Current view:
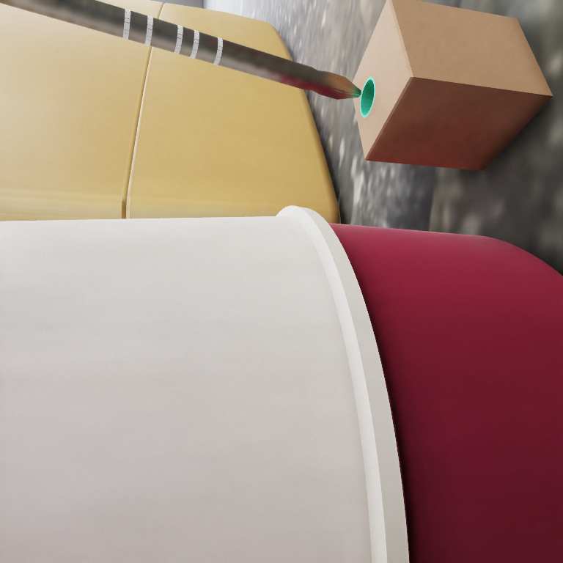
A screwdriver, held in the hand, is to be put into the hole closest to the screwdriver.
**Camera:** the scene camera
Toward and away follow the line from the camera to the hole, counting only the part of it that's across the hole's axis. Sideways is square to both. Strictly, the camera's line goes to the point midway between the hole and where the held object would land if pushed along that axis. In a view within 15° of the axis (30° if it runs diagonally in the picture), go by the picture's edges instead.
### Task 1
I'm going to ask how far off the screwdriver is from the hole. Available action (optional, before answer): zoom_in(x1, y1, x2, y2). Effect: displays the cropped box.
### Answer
zoom_in(290, 20, 400, 130)
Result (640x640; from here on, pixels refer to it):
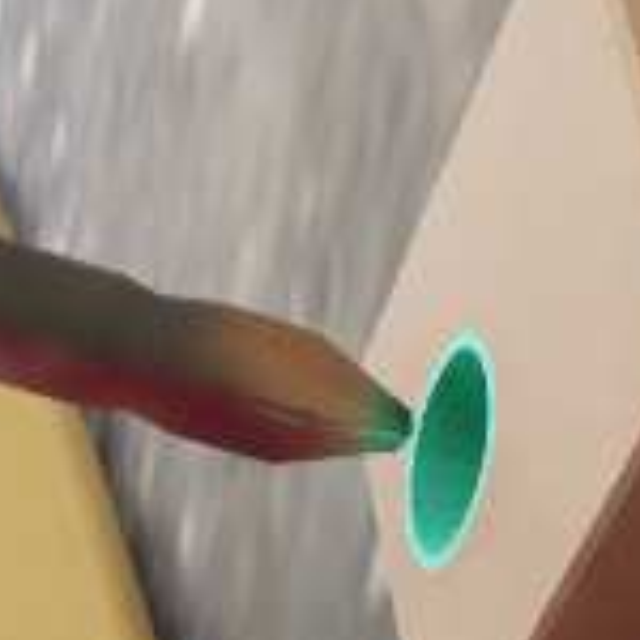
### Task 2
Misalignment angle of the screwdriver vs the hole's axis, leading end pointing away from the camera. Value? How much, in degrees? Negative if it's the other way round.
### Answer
10
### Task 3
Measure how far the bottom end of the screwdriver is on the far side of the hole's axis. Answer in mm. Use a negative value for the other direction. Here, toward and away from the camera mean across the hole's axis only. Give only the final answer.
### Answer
0.8
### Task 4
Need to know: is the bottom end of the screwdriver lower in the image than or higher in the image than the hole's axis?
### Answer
higher
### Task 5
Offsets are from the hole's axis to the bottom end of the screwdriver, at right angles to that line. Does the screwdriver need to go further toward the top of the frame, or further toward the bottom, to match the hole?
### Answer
Further toward the bottom
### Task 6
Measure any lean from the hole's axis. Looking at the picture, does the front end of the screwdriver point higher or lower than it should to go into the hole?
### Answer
lower
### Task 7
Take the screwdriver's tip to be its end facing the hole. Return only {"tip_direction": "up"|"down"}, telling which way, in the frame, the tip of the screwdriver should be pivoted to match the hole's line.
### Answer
{"tip_direction": "up"}
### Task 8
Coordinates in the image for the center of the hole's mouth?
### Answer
(448, 452)
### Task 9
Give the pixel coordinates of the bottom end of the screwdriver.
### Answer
(412, 434)
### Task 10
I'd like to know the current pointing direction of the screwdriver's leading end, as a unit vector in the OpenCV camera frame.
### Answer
[0.91, 0.07, 0.41]
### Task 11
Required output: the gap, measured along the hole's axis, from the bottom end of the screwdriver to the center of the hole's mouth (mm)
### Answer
1.8
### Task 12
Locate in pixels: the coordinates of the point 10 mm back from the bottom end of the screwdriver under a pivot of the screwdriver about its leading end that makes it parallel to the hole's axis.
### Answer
(228, 411)
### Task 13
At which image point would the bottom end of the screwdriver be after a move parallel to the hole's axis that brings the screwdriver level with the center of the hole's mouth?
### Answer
(445, 438)
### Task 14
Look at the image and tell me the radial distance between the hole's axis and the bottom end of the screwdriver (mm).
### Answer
1.0
